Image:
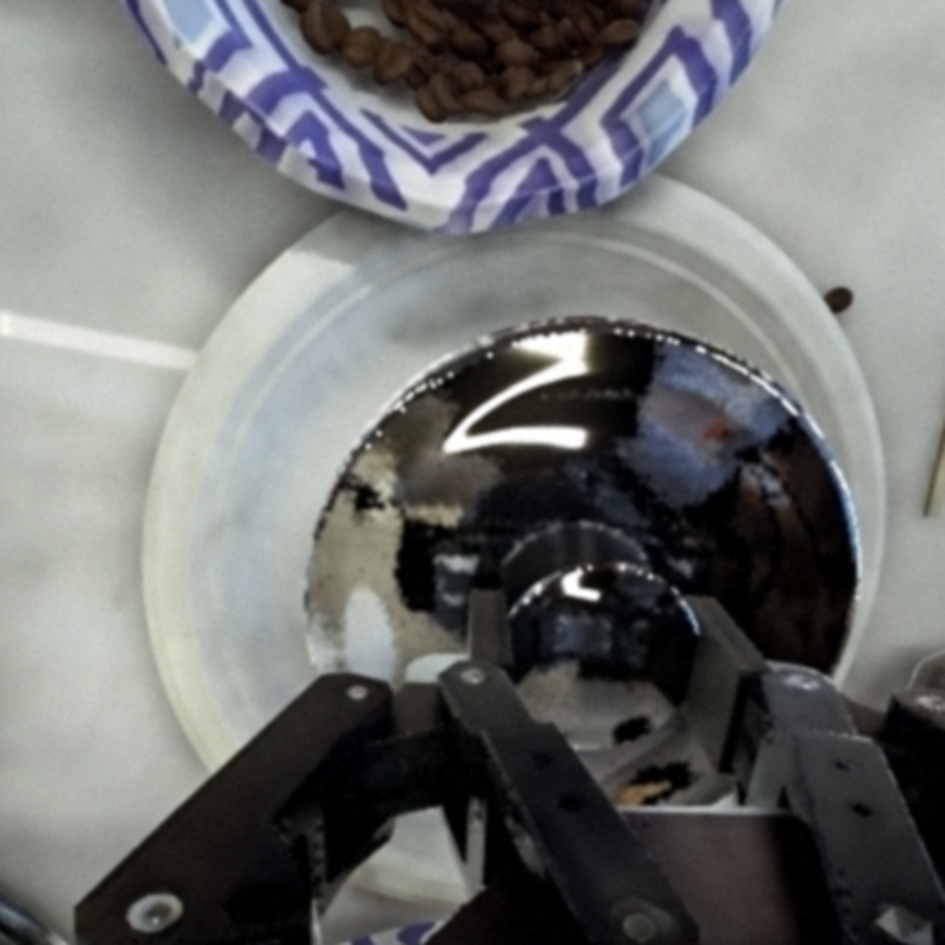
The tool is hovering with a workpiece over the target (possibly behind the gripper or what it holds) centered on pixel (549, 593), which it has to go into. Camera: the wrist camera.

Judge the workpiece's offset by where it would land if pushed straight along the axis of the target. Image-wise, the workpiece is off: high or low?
High

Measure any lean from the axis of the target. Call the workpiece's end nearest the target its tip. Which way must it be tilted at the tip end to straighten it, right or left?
left

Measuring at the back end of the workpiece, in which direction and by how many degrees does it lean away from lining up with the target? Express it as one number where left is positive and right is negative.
+10°

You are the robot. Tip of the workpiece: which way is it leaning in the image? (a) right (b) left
a

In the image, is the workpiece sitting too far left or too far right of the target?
Left

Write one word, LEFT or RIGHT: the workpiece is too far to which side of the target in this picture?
LEFT

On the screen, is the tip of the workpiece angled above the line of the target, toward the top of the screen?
Yes

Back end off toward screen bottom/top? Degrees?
Toward screen bottom, 3°

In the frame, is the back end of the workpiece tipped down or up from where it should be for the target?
down
